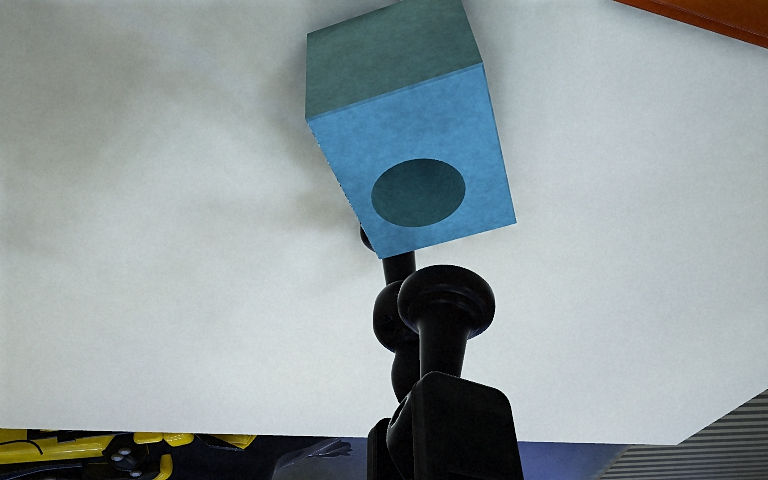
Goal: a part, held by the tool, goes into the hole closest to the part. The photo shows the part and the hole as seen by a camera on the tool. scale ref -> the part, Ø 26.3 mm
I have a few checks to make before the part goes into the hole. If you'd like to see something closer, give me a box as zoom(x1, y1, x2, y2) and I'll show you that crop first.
zoom(260, 100, 620, 460)
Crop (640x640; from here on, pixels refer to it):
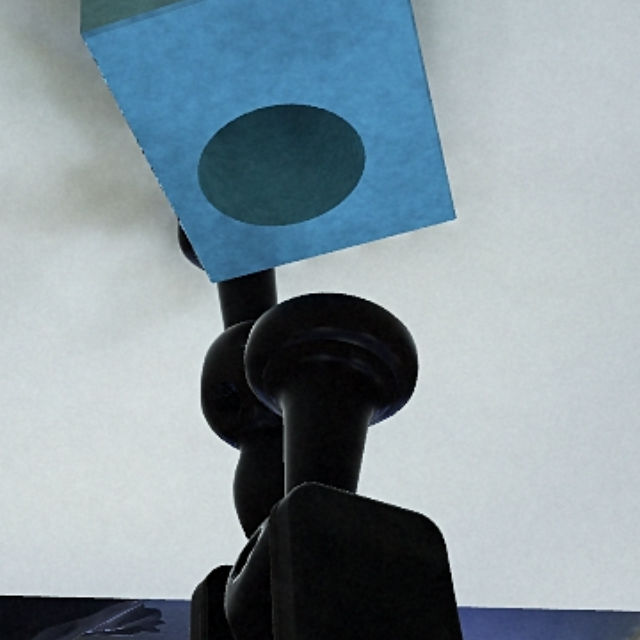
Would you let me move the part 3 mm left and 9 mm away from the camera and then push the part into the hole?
Not yet. That move goes the wrong way. Tilt the part's rear end 11.2° right and 8.5° away from the camera, pivoting on its leading end. Move the part 3 mm left and 9 mm toward the camera. Then guide it straight in.
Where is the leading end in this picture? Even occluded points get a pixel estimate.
(331, 349)
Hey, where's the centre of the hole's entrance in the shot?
(281, 168)
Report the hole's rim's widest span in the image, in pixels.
169
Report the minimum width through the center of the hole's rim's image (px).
120
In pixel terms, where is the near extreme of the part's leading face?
(324, 288)
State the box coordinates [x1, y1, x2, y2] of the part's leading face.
[248, 288, 417, 404]
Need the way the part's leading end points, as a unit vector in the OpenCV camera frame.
[0.14, -0.67, 0.73]
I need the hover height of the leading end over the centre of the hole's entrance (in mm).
32
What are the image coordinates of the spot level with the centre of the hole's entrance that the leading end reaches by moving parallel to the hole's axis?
(304, 202)
